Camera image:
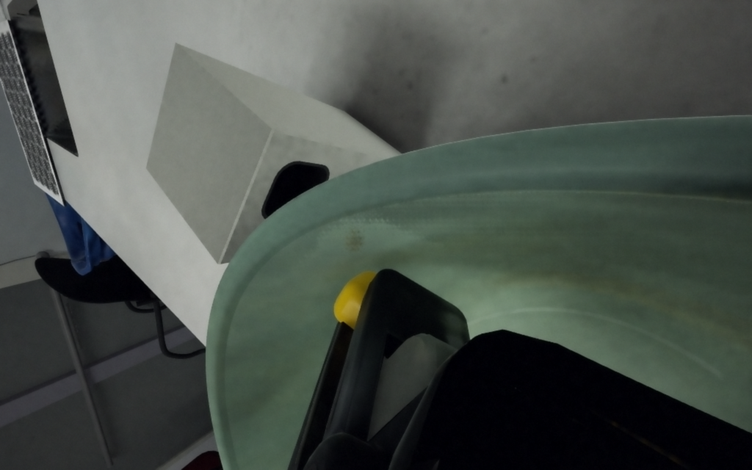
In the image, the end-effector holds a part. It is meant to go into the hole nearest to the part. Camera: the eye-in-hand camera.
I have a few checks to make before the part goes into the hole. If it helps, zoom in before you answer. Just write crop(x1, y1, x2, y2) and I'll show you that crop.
crop(170, 150, 410, 390)
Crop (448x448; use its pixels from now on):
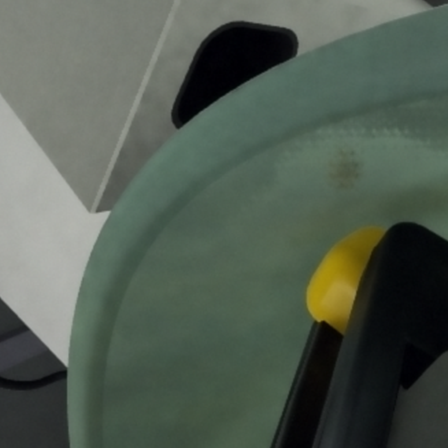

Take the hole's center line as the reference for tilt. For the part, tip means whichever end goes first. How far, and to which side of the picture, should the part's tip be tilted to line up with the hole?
6° to the right

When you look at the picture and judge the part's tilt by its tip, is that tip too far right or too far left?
The tip is too far left.

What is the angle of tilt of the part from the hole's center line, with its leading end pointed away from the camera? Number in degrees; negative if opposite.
-8

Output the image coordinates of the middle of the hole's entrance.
[238, 80]

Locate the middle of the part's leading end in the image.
[331, 256]

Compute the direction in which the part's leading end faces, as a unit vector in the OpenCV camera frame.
[-0.77, -0.60, 0.22]

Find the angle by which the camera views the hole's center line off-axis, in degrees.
53

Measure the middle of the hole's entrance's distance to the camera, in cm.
8.7 cm

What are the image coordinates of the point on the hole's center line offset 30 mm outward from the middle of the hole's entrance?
[378, 217]

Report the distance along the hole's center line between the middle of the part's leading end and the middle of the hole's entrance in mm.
29.8 mm

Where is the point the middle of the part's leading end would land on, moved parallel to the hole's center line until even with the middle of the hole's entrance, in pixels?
[195, 110]
